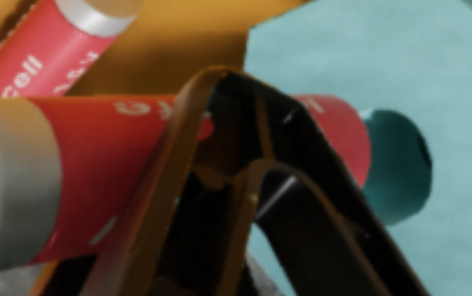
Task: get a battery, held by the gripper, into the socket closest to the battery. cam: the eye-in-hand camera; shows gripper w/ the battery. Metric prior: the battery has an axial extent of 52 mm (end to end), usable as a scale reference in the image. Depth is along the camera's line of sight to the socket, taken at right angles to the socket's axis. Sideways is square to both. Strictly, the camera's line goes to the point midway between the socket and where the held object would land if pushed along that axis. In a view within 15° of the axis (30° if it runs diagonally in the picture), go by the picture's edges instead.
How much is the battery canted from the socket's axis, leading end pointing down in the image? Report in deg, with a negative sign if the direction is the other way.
6
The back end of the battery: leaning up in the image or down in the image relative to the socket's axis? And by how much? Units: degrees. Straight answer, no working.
6° up
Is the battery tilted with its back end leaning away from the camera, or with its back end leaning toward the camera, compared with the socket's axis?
away
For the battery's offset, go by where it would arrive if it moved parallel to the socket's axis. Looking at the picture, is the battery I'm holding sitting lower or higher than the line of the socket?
higher
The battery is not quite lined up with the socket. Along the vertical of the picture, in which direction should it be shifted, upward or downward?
Downward
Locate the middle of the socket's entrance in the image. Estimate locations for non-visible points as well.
x=380, y=166
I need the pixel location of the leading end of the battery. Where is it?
x=329, y=150
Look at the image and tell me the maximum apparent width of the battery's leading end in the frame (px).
113
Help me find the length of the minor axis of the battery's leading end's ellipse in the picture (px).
87
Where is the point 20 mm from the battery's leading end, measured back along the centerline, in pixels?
x=219, y=160
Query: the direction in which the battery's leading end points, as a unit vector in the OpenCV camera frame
[0.60, 0.12, 0.79]
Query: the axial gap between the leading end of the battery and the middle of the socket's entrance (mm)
12.0
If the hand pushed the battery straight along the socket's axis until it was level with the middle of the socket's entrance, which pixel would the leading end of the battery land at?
x=372, y=139
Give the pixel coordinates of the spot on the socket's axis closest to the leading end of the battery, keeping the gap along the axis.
x=338, y=179
